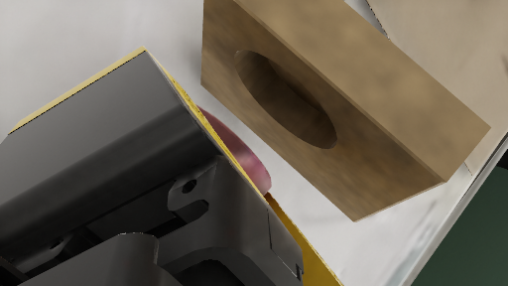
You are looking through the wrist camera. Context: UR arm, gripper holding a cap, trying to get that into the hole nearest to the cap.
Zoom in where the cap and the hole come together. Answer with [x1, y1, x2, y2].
[110, 0, 390, 280]
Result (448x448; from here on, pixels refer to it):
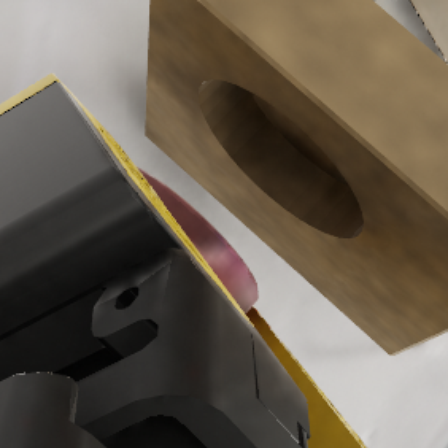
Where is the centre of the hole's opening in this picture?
[278, 161]
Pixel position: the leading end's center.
[187, 229]
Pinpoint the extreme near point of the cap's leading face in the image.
[202, 213]
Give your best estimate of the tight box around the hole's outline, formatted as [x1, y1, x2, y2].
[198, 80, 362, 238]
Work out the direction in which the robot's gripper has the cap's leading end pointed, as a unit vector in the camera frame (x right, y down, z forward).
[0.66, -0.71, 0.23]
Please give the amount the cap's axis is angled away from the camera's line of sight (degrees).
78
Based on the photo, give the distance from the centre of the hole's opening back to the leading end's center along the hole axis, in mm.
17.4
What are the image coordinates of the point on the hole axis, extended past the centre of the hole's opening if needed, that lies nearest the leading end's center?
[206, 237]
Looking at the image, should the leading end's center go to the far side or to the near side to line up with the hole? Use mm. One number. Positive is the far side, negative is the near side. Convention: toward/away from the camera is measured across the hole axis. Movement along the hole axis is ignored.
-5.2
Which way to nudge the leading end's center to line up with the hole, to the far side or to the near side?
Near side
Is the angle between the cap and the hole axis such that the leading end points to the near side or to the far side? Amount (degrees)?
1 degree to the near side
